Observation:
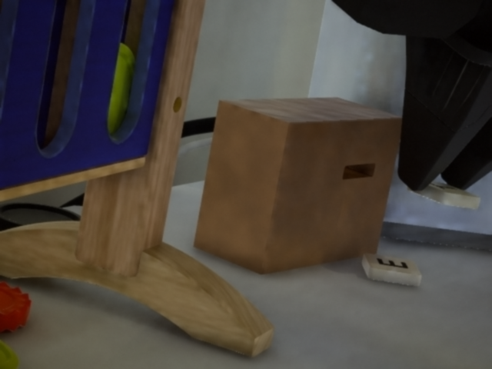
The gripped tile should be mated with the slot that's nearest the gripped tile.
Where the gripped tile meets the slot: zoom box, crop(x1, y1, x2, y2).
crop(292, 120, 492, 320)
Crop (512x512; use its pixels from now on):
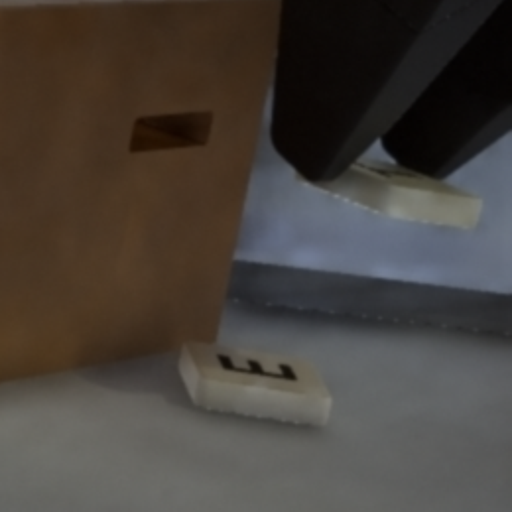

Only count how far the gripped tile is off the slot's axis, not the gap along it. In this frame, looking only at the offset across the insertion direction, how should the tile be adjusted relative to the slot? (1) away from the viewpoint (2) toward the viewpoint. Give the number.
2

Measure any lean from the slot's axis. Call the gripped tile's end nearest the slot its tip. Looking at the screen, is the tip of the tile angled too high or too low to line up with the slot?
Too high

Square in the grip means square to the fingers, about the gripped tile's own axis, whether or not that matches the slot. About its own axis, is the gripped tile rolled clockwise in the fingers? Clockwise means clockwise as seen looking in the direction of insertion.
Yes

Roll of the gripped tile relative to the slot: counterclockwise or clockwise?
Clockwise

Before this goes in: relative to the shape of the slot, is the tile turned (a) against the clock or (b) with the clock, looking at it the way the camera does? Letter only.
b

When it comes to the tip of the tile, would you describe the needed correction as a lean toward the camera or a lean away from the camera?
Toward

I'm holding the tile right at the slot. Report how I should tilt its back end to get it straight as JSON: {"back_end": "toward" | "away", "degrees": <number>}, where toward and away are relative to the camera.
{"back_end": "away", "degrees": 12}
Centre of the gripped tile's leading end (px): (338, 169)
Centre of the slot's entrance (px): (171, 131)
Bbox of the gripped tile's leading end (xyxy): [288, 146, 388, 191]
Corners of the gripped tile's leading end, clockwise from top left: (296, 146), (388, 161), (379, 191), (288, 177)
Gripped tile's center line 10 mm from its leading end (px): (389, 189)
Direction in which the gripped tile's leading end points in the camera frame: [-0.61, -0.27, 0.74]
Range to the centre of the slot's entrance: 51.0 cm
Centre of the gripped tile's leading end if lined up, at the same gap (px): (315, 179)
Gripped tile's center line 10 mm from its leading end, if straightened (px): (398, 189)
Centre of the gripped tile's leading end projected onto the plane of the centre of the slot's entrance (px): (195, 121)
